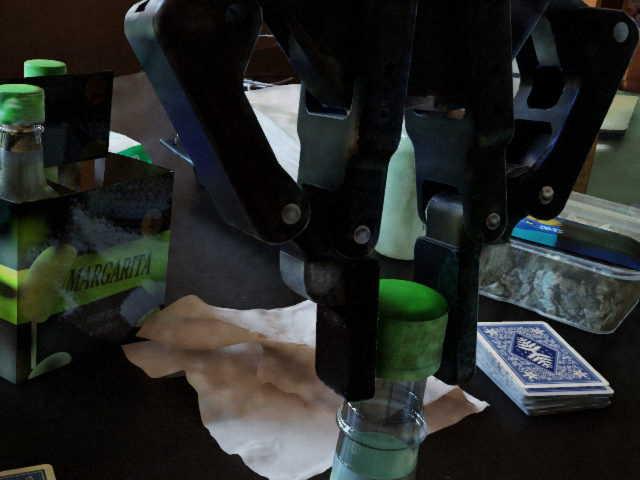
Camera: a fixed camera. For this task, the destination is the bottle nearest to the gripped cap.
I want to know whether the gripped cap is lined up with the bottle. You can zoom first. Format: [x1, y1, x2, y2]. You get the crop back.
[320, 270, 470, 420]
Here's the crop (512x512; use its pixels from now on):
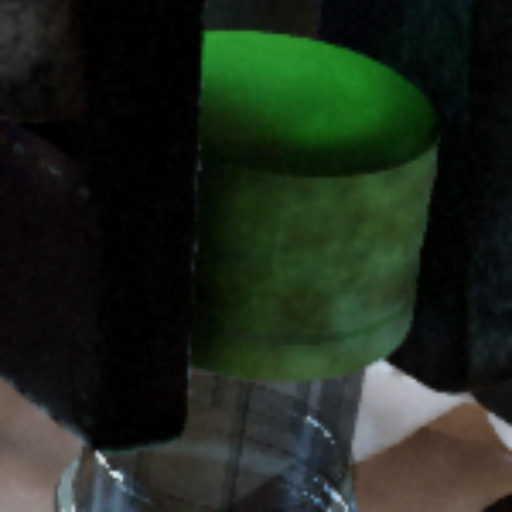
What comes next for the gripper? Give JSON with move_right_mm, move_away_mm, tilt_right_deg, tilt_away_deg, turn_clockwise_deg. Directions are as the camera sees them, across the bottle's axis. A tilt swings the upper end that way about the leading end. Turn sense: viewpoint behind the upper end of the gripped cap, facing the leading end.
{"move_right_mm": -0.2, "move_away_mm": -0.1, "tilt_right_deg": 1, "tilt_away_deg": 1, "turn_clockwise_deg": 0}
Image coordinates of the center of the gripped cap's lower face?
(248, 297)
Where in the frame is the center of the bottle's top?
(242, 322)
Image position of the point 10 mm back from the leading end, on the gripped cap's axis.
(265, 185)
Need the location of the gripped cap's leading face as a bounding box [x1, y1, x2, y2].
[87, 220, 409, 382]
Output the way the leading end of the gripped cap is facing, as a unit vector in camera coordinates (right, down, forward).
[-0.10, 0.93, 0.36]
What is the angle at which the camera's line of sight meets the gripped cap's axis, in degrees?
61.5
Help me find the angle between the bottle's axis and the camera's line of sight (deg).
61.5
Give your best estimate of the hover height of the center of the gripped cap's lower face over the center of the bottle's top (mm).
2.2
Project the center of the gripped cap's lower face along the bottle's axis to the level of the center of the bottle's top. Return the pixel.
(244, 322)
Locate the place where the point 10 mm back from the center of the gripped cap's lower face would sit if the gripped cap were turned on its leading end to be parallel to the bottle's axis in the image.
(266, 185)
